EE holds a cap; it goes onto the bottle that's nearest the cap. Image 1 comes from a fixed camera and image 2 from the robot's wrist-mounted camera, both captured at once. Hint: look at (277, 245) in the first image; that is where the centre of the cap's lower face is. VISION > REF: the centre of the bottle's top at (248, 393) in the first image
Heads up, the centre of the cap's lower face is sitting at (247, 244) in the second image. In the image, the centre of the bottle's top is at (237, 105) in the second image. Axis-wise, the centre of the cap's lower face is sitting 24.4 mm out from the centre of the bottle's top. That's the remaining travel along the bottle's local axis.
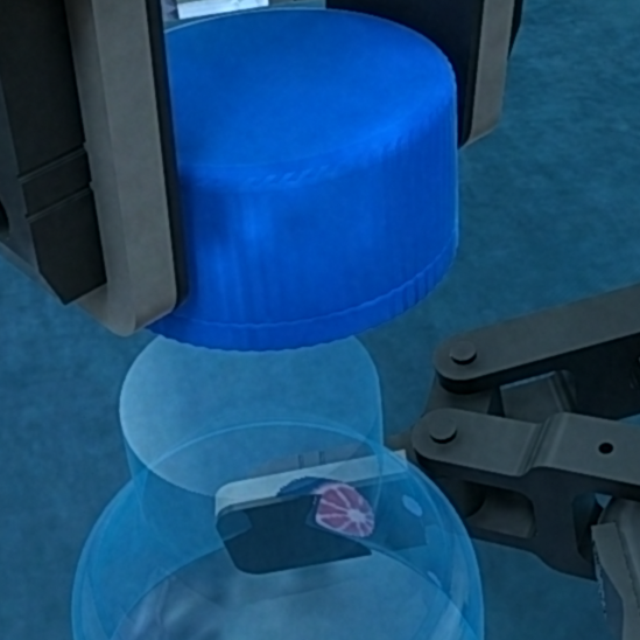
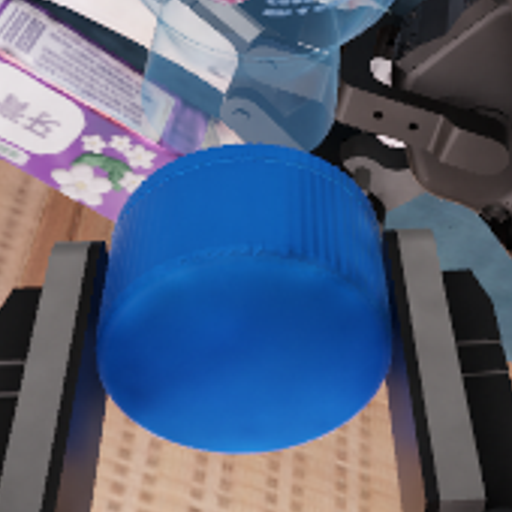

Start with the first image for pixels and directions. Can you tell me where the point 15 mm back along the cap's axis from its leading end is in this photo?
(264, 125)

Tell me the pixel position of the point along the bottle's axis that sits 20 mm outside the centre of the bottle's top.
(235, 279)

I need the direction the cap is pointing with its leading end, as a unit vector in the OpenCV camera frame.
[0.11, 0.77, 0.63]

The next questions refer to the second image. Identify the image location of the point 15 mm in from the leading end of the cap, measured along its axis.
(245, 330)

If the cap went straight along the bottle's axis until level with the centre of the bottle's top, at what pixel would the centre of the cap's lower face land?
(261, 119)

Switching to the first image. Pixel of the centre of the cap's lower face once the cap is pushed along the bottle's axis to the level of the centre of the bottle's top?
(288, 388)

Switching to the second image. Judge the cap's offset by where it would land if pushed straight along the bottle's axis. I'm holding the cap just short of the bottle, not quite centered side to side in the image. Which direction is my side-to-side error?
Rightward.

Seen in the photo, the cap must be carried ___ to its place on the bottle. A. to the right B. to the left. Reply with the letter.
B

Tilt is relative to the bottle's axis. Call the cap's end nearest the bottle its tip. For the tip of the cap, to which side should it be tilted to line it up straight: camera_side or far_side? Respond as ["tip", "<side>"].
["tip", "camera_side"]

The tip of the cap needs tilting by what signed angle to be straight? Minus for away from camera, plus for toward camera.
+9°

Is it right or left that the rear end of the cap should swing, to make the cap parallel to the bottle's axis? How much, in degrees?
left, 4 degrees

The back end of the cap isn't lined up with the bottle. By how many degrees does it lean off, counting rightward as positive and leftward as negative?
+4°

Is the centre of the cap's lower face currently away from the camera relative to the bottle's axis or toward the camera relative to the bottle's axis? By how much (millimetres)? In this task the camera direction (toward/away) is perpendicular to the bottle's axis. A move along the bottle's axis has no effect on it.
away, 2.7 mm

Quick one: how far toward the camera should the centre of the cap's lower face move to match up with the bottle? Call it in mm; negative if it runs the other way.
2.7
